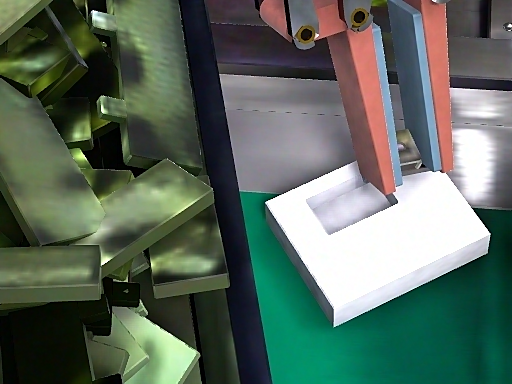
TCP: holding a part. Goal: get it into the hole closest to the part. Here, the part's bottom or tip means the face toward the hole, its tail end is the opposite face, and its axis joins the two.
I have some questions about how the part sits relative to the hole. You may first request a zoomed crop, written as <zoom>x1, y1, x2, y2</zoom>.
<zoom>252, 20, 512, 280</zoom>
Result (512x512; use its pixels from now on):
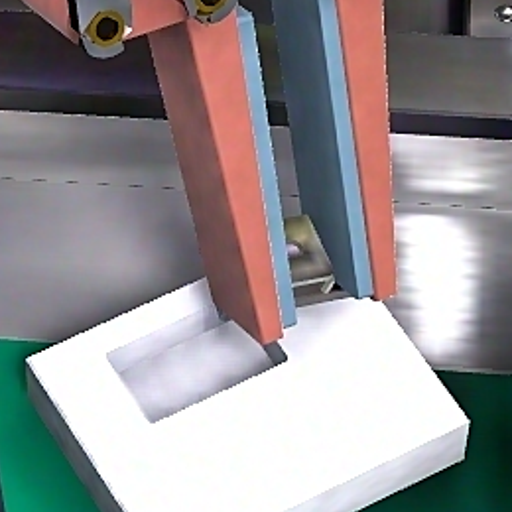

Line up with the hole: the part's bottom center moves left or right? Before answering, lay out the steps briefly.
Bottom at (279, 269), hole at (196, 356)
Gap along the axis ≈ 6.7 mm
Pushed straight in, it lands at (277, 291)
Its miss has a component of 78.3 px right
Scale that way ≈ 5.55 px/mm
Offset = 78.3 / 5.55 = 14.1 mm
Final answer: Left

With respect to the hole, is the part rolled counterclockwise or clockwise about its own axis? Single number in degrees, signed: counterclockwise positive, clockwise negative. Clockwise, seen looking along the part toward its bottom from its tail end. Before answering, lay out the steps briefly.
Across its bottom, its midline runs from (208, 283) to (348, 256)
Matched to the hole, that would run from (215, 297) to (342, 242)
So it's rolled about 13° clockwise
Final answer: -13

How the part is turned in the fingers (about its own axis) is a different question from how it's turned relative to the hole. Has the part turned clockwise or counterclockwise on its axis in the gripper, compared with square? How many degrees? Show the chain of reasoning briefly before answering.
Across its bottom, its midline runs from (208, 283) to (348, 256)
Square in the fingers, that would run from (212, 293) to (344, 246)
So it's rolled about 9° clockwise
Final answer: 9 degrees clockwise

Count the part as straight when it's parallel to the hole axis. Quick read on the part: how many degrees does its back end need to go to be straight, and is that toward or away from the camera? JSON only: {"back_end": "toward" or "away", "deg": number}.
{"back_end": "away", "deg": 13}

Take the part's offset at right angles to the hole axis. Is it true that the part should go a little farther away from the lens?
No

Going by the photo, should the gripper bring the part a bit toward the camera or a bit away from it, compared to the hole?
A bit toward the camera, 15.2 mm.
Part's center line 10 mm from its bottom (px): (291, 248)
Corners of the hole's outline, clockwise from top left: (103, 354), (241, 290), (290, 359), (150, 425)
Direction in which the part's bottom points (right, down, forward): [-0.13, 0.35, 0.93]
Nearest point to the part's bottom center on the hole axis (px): (197, 335)
